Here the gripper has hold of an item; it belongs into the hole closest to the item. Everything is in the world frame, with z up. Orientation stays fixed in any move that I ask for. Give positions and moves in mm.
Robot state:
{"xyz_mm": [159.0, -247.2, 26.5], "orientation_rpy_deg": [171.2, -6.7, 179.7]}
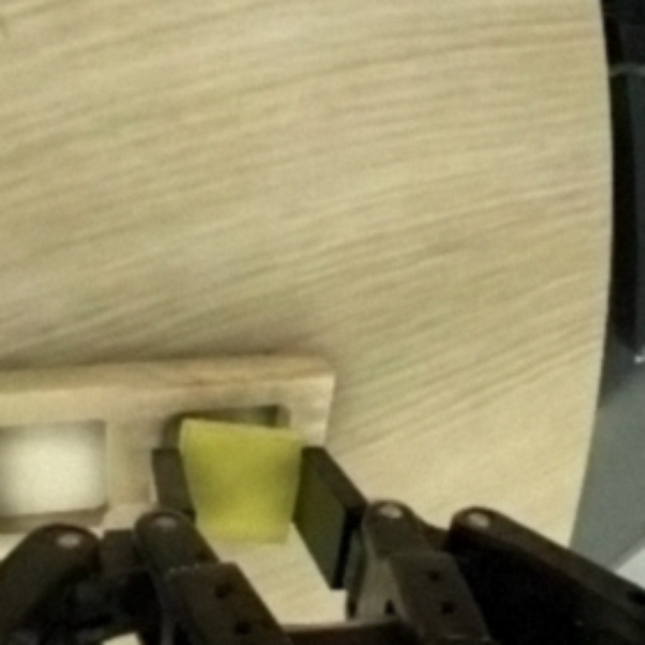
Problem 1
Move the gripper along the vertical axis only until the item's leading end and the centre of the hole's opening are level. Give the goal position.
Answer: [159.0, -247.2, 17.9]
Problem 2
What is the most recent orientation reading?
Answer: [171.2, -6.7, 179.7]
